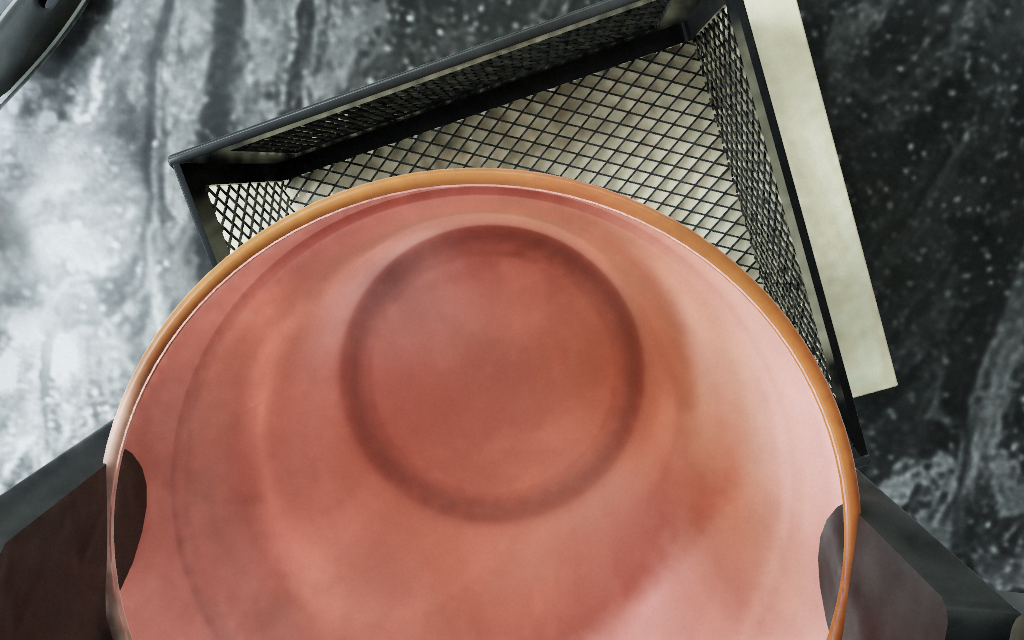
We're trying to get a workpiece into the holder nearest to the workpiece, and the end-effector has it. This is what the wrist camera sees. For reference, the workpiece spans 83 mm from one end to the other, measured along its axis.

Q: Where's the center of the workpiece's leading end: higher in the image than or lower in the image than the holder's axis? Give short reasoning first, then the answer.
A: Leading end at (492, 374), holder at (521, 310)
Gap along the axis ≈ 4.1 mm
Pushed straight in, it lands at (494, 369)
Its miss has a component of 60.0 px down in the image
Scale that way ≈ 5.07 px/mm
Offset = 60.0 / 5.07 = 11.8 mm
=> lower
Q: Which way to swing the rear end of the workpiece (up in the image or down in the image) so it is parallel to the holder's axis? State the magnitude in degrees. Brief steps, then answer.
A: Leading end at (492, 374)
50 mm back along its center line: (485, 454)
If it were straight, that would be at (458, 464)
The difference has a component of 9.3 px up in the image
At about 7.12 px/mm, that's 9.3 / 7.12 = 1.3 mm
Its rear end leans asin(1.3 / 50) = 1° that way, so its leading end points down in the image
=> 1° down
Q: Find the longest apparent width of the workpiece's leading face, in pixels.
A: 293
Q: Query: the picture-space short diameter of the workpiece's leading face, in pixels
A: 285
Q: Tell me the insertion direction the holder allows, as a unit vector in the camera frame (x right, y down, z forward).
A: [0.07, -0.18, 0.98]
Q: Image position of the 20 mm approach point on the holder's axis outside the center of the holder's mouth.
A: (514, 329)
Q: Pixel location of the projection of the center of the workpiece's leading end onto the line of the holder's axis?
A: (519, 313)
